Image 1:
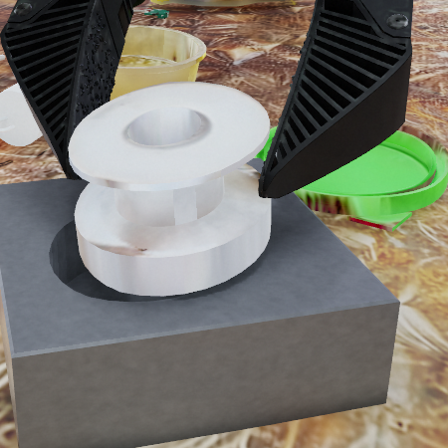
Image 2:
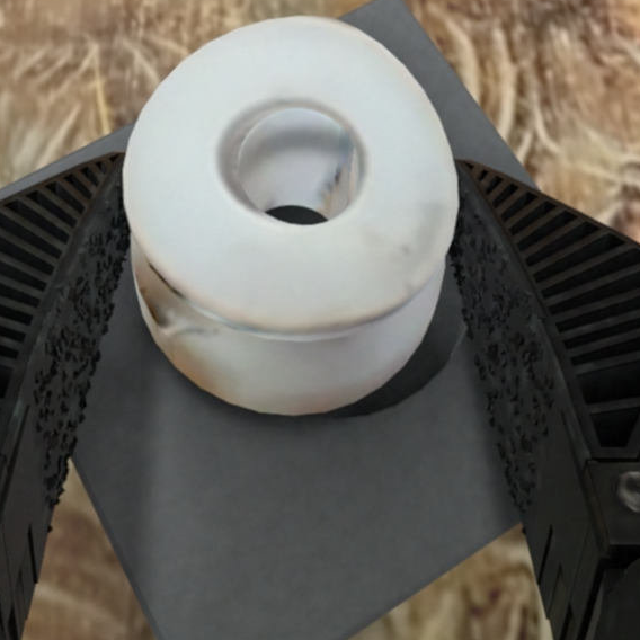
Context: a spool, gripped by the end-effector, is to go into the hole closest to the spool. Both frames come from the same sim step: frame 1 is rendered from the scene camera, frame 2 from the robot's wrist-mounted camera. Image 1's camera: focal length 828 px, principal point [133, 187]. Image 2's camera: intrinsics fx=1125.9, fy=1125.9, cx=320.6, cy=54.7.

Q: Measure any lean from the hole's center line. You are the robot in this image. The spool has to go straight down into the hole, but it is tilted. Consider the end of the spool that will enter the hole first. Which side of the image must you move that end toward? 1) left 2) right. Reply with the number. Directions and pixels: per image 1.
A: 1
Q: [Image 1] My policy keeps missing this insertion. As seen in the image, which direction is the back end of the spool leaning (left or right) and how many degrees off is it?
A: Left, 4 degrees
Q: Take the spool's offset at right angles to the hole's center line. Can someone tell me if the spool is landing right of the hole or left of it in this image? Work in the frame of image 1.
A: It's landing right of it.
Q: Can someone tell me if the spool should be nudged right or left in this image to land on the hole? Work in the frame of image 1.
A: It should be nudged left.
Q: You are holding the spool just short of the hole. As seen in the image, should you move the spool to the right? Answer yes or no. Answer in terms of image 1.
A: No
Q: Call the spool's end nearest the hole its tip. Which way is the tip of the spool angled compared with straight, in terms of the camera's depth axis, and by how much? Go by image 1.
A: Away from the camera, 8°
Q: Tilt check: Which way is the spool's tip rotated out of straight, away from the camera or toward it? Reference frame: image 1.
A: The tip is rotated 8° away from the camera.
